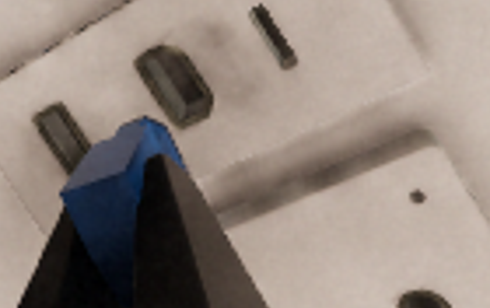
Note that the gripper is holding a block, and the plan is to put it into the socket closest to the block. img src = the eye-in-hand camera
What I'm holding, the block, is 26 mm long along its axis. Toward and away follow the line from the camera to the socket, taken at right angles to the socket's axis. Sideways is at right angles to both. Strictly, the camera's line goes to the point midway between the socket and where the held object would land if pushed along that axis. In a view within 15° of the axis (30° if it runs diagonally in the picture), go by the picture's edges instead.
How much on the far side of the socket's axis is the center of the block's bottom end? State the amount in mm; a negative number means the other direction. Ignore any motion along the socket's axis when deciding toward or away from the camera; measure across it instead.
+0.3
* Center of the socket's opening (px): x=177, y=85
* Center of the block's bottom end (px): x=158, y=156
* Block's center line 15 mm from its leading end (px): x=138, y=201
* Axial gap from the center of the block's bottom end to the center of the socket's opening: 31.3 mm
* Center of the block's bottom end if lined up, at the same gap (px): x=147, y=149
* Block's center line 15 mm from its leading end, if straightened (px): x=139, y=203
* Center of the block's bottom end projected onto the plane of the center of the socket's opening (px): x=186, y=90
